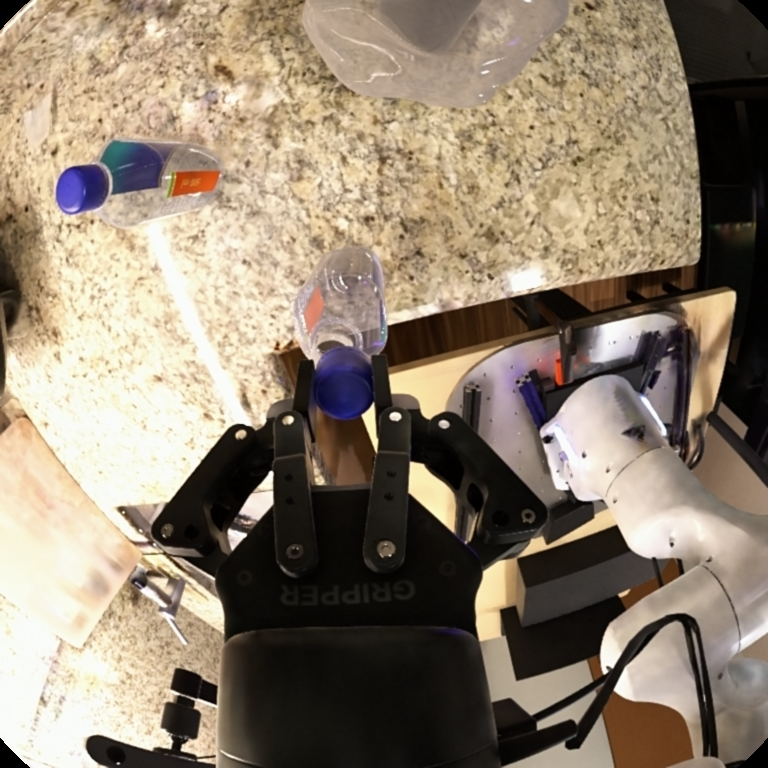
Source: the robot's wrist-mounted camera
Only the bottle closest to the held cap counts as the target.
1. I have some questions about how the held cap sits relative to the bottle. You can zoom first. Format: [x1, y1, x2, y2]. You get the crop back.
[260, 290, 400, 430]
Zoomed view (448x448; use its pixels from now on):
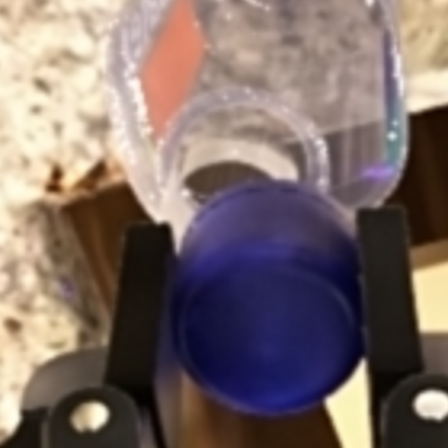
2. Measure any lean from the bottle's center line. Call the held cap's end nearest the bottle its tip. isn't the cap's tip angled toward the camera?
no
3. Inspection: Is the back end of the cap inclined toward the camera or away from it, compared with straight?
The back end is inclined 3° toward the camera.
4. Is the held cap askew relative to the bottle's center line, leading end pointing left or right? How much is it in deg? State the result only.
left, 2°
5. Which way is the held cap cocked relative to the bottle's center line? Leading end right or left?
left
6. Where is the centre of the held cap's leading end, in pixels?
[272, 264]
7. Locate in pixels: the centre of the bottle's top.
[231, 216]
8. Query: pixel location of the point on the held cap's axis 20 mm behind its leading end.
[270, 326]
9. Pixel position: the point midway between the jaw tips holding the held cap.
[271, 261]
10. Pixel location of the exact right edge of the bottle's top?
[302, 229]
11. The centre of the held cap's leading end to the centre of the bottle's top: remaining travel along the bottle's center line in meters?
0.0156 m
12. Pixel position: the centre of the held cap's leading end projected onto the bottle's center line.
[221, 261]
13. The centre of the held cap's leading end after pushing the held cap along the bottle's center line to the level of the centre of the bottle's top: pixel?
[278, 219]
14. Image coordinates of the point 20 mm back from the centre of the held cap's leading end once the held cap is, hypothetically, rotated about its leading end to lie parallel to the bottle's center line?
[263, 332]
